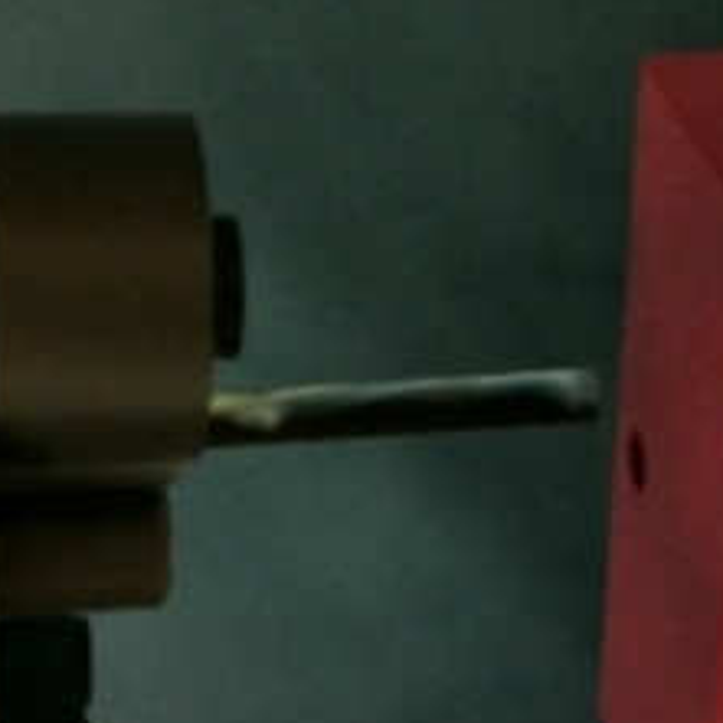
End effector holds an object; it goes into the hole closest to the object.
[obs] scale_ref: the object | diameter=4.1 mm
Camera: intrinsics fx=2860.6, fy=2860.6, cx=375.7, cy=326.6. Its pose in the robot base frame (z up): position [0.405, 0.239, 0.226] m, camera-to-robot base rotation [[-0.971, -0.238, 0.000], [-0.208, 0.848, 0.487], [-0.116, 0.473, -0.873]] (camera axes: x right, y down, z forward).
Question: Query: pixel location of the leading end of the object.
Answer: (590, 396)
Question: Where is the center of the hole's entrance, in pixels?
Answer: (637, 460)
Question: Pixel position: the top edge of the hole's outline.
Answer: (634, 428)
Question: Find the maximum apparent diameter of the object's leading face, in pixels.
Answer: 55 px
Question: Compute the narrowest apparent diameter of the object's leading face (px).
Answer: 18 px
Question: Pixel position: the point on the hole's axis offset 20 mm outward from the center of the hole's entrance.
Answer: (371, 480)
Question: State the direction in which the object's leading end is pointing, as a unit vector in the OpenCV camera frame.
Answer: [0.97, -0.06, 0.25]
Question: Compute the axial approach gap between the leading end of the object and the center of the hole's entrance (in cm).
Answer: 0.38 cm
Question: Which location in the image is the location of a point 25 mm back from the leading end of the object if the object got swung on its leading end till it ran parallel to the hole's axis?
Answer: (252, 419)
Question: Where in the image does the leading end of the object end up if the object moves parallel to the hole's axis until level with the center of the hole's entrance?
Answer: (640, 392)
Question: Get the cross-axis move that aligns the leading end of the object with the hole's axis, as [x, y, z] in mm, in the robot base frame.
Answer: [-1.2, 5.5, 0.3]
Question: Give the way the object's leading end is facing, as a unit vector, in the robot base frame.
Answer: [-0.93, -0.13, -0.36]
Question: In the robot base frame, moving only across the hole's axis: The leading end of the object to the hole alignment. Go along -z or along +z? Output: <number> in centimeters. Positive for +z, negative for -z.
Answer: +0.03
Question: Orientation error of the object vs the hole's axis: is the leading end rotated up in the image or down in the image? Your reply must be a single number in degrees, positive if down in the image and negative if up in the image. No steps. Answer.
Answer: 0
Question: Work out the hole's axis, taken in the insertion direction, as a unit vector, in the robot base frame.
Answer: [-0.94, -0.18, -0.28]
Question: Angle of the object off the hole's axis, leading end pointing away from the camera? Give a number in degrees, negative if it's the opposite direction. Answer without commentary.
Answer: +5
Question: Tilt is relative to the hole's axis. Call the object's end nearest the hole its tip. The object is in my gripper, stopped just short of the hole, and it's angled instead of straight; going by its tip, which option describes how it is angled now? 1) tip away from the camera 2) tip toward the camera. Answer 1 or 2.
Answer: 1
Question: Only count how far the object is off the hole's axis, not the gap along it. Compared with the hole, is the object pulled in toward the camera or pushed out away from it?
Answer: Pulled in
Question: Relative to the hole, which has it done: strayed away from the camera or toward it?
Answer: toward
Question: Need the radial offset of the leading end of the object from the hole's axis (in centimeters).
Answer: 0.57 cm
